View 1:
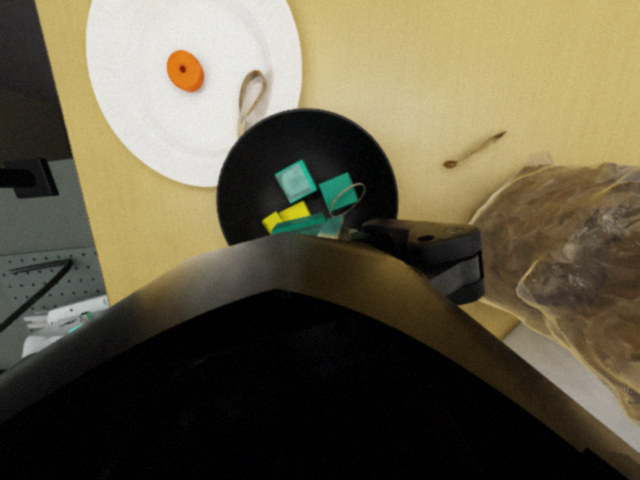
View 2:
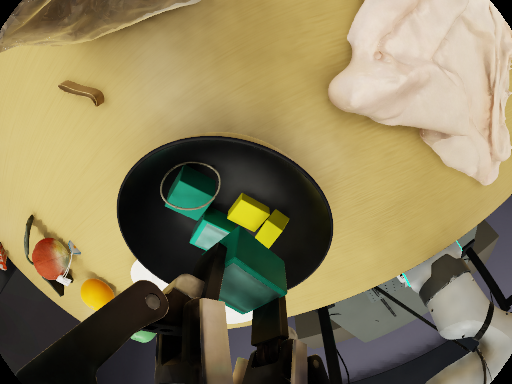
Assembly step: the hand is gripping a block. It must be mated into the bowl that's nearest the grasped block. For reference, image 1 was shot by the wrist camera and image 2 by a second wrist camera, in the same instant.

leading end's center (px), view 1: [304, 237]
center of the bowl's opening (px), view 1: [305, 210]
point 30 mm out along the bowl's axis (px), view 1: [301, 213]
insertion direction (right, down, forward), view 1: [0.04, -0.24, 0.97]
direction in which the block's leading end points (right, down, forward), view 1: [-0.06, -0.26, 0.96]
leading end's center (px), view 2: [242, 258]
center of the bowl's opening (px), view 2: [219, 248]
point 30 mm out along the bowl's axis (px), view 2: [214, 282]
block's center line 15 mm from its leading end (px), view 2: [241, 275]
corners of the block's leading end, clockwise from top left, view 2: [201, 253], [239, 224], [284, 261], [245, 284]
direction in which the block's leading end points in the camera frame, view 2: [0.03, -0.45, 0.89]
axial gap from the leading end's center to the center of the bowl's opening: 18.6 mm
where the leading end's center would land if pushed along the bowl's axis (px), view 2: [244, 238]
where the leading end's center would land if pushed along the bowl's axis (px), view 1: [306, 233]
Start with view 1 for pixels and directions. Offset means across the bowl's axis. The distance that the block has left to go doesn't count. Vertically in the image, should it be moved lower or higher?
Higher
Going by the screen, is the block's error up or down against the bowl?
The error is down on the screen.
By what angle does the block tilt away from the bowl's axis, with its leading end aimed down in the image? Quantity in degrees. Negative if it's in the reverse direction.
-2
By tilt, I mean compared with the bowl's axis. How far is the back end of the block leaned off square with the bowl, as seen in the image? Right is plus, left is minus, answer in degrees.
6°
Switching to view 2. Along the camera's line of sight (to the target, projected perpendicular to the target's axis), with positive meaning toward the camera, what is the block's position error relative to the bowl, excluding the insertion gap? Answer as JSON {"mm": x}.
{"mm": 14.7}
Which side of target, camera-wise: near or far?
Near.
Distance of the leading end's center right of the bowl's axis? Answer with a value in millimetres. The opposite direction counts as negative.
+16.8
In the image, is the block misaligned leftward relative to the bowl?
No
